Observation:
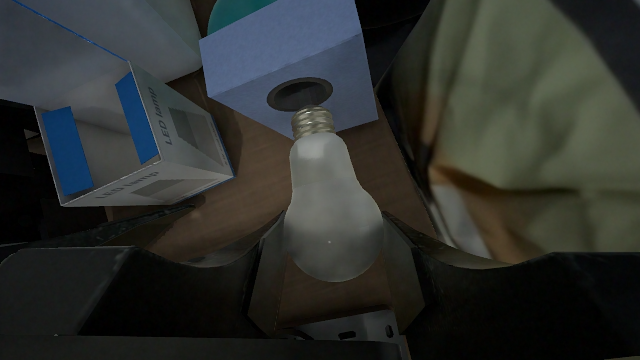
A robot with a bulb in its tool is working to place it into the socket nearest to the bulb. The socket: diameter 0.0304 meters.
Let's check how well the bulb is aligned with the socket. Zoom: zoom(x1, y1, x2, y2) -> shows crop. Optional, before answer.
zoom(190, 60, 420, 290)
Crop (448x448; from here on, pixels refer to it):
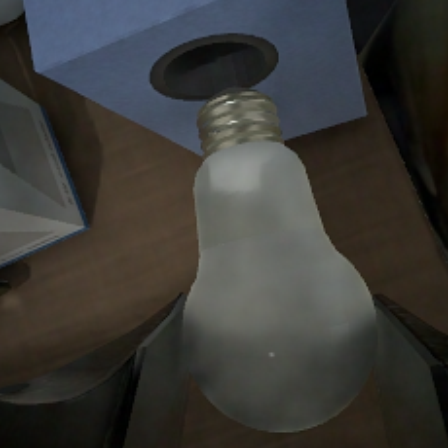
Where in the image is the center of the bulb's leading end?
[231, 93]
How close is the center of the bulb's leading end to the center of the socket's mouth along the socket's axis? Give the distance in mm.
2 mm
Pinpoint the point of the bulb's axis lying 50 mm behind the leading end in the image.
[262, 245]
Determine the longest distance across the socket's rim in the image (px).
106 px
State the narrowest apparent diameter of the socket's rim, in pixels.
50 px
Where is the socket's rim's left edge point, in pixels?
[163, 82]
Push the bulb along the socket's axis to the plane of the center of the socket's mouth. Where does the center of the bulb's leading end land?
[230, 87]
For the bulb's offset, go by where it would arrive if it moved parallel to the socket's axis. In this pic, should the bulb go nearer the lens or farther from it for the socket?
Nearer
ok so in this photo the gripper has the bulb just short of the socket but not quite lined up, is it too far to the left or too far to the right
too far to the right
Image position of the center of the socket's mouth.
[214, 71]
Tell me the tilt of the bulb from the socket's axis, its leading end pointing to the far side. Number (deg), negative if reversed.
1
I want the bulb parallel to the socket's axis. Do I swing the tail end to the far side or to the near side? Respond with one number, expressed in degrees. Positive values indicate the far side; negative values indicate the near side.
1
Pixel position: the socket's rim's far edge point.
[220, 93]
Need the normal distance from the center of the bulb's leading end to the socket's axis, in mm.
13 mm
